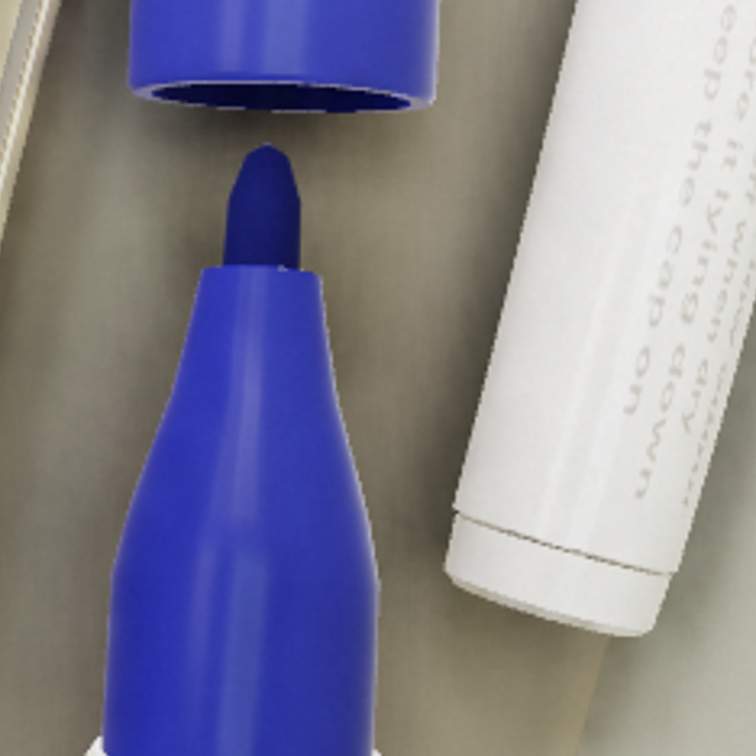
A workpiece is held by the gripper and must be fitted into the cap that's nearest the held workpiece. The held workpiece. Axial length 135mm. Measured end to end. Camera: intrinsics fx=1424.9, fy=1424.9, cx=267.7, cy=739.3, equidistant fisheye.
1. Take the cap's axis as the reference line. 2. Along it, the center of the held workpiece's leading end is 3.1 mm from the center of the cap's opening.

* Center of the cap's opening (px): [281, 97]
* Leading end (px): [267, 141]
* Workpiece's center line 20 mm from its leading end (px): [249, 496]
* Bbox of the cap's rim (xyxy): [151, 82, 410, 109]
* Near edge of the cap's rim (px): [282, 83]
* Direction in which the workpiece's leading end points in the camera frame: [0.05, -0.97, -0.23]
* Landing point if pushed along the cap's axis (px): [270, 87]
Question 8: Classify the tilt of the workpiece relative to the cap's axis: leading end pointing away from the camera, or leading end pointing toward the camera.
Away
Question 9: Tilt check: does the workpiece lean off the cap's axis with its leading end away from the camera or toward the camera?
Away
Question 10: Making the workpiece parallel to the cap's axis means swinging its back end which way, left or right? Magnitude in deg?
0°
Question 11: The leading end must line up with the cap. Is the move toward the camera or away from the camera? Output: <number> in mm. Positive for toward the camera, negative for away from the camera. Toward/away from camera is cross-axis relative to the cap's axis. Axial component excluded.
-5.1
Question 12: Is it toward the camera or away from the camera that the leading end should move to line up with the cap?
Away
